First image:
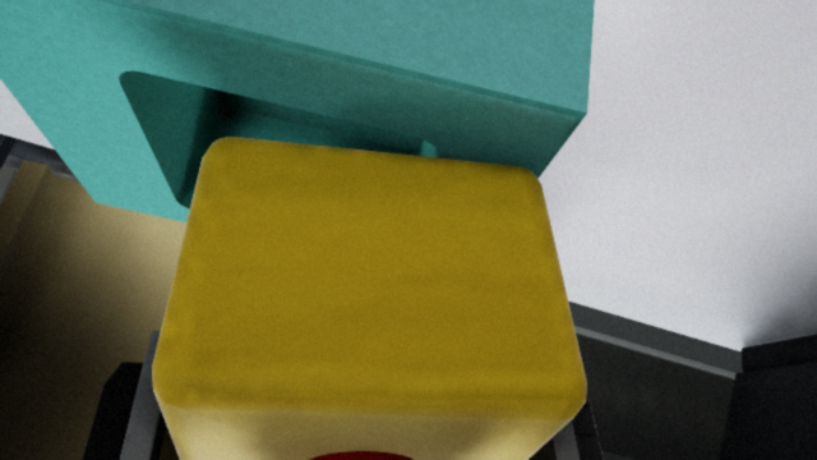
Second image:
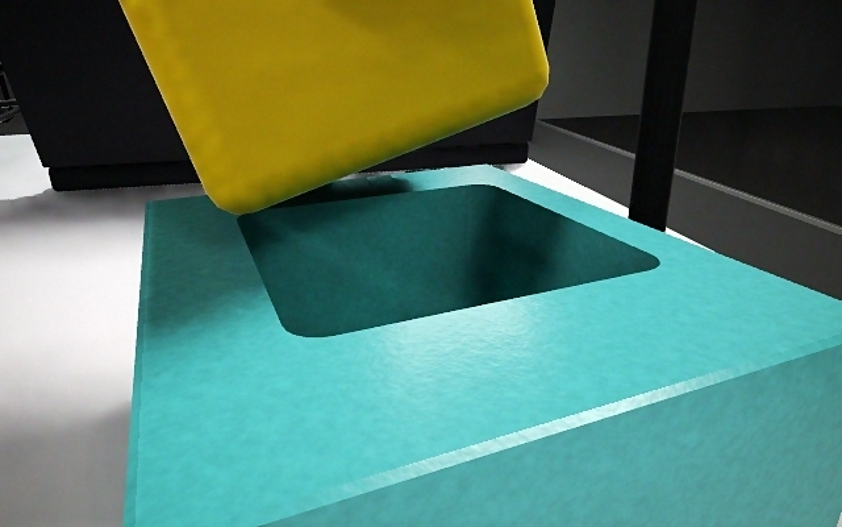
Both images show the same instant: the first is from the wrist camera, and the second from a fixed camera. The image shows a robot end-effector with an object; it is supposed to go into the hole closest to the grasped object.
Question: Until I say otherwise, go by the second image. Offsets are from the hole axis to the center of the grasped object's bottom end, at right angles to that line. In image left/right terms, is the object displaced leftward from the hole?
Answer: Yes

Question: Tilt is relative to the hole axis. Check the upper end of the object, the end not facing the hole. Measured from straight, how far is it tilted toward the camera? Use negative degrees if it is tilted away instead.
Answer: -4°

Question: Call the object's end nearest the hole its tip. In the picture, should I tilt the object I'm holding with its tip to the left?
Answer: Yes

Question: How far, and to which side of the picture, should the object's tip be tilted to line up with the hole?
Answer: 17° to the left

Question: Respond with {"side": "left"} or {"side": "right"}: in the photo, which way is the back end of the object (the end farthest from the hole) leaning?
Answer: {"side": "left"}

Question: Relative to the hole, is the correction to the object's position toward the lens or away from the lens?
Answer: Toward the lens
